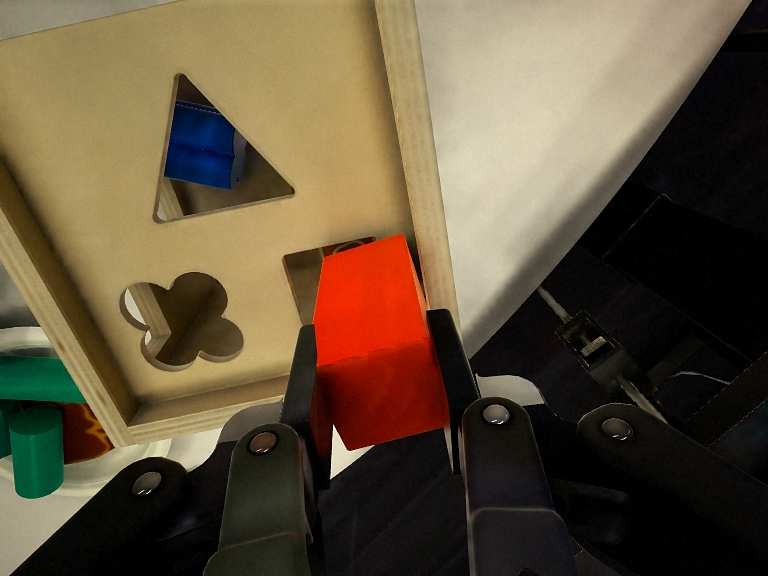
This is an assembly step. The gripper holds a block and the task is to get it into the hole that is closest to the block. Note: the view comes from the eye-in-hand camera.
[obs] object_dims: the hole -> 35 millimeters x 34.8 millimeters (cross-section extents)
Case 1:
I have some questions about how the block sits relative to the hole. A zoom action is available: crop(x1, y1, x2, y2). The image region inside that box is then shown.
crop(220, 130, 560, 470)
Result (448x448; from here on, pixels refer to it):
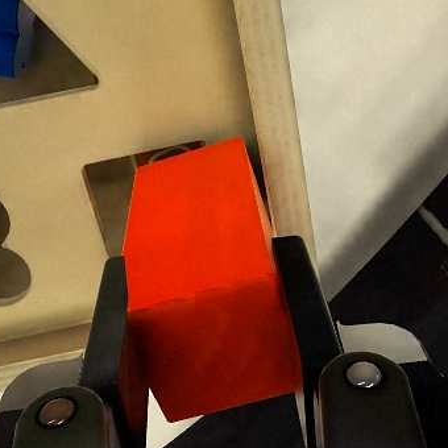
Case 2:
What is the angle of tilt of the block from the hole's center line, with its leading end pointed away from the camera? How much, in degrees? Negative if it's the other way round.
-4
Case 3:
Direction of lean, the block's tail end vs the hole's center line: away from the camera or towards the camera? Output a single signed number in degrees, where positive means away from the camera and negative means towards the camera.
4
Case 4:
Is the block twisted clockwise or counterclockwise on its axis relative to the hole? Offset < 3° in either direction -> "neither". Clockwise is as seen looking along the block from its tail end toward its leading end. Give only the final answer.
counterclockwise
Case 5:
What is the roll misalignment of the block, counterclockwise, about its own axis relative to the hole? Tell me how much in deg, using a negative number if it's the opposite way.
7
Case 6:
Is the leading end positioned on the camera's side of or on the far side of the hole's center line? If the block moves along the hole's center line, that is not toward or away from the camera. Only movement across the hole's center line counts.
camera's side
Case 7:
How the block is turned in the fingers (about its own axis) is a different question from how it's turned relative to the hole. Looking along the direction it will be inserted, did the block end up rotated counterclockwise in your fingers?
Yes
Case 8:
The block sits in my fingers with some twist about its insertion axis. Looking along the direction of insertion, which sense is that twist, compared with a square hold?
Counterclockwise
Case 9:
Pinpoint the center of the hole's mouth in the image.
(158, 210)
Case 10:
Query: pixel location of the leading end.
(205, 197)
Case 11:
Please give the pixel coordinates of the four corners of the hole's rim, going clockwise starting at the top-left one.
(79, 165), (207, 139), (230, 250), (114, 274)
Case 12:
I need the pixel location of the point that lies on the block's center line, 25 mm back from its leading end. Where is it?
(209, 248)
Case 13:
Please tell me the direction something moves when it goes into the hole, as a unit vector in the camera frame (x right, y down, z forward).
[-0.07, -0.43, 0.90]
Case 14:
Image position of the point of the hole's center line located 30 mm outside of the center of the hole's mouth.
(156, 265)
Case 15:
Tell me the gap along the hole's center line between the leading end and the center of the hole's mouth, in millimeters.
6
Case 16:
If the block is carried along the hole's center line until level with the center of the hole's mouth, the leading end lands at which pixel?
(204, 188)
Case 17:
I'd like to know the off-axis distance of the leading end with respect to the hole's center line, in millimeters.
14
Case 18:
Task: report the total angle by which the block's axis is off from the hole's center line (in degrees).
4
